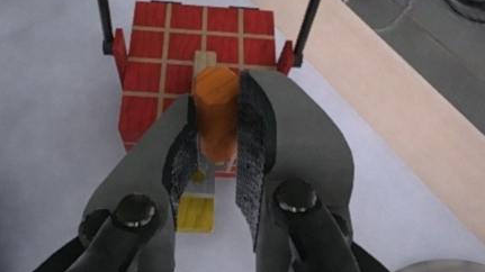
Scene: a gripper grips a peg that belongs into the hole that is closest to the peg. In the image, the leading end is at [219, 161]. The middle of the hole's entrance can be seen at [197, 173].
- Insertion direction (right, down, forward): [-0.08, 0.43, 0.90]
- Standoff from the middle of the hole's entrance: 17 mm
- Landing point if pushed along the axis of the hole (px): [216, 173]
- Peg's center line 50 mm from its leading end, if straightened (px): [235, 106]
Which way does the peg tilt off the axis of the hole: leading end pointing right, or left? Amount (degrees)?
Right, 6 degrees
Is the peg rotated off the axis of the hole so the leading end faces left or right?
Right
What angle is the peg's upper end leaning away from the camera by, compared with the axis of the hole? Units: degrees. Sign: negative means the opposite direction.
1
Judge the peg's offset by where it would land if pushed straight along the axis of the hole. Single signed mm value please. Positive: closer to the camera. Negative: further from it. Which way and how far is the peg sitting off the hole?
-2
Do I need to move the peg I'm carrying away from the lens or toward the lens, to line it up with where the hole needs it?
I need to move it toward the lens.
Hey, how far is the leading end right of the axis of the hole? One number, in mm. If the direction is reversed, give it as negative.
8
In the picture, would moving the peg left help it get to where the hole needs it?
Yes
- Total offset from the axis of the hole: 8 mm
